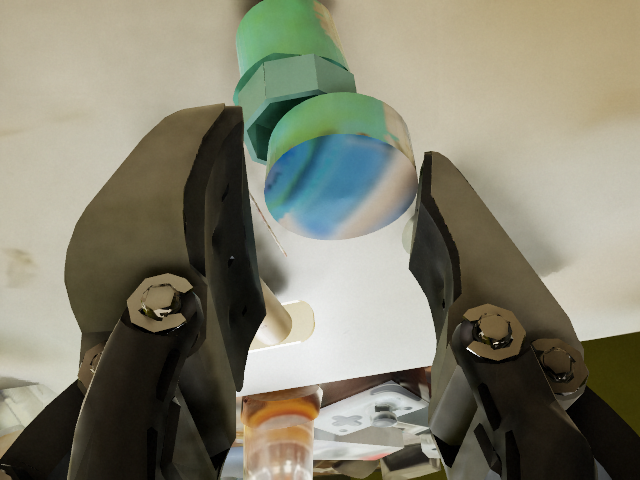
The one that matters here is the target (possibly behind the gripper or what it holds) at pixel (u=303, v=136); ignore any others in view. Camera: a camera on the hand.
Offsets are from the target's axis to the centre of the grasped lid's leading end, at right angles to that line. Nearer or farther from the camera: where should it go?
nearer

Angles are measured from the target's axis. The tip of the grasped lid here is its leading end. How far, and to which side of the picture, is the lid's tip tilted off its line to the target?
7° to the right

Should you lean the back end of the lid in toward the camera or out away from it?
away

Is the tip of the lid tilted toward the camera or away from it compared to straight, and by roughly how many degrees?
Away from the camera, 10°

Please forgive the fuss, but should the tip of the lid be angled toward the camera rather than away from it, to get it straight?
Yes

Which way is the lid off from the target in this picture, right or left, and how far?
Right, 7 mm
